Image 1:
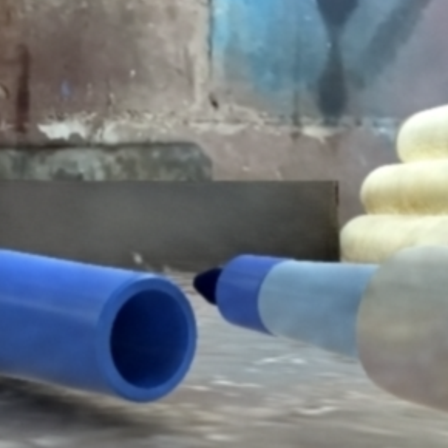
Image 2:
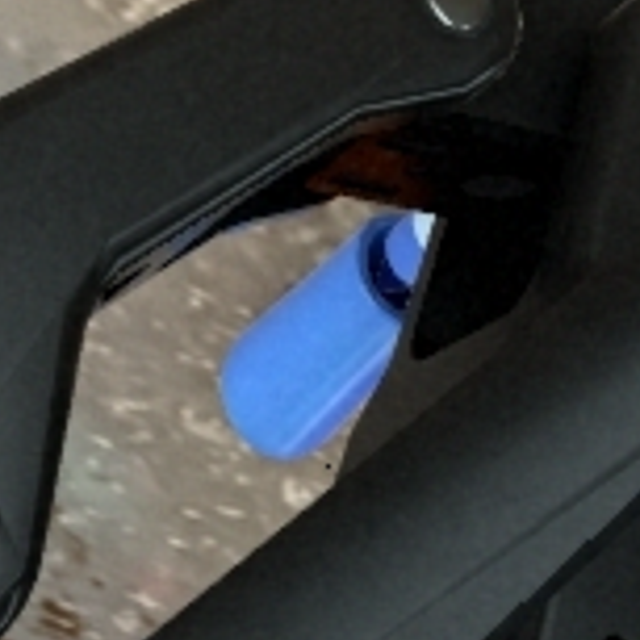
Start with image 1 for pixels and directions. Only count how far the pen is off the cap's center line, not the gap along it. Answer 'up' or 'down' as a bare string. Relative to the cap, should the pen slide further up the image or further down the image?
down
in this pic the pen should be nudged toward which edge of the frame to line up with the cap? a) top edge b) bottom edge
b
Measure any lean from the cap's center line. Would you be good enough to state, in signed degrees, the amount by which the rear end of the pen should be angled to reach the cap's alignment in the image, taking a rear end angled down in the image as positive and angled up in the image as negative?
-3°
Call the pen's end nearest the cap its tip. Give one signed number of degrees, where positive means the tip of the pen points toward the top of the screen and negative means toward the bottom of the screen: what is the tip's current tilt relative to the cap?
3
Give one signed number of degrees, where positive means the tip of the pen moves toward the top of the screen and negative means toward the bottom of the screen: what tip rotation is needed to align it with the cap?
-3
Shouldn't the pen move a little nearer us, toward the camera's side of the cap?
Yes
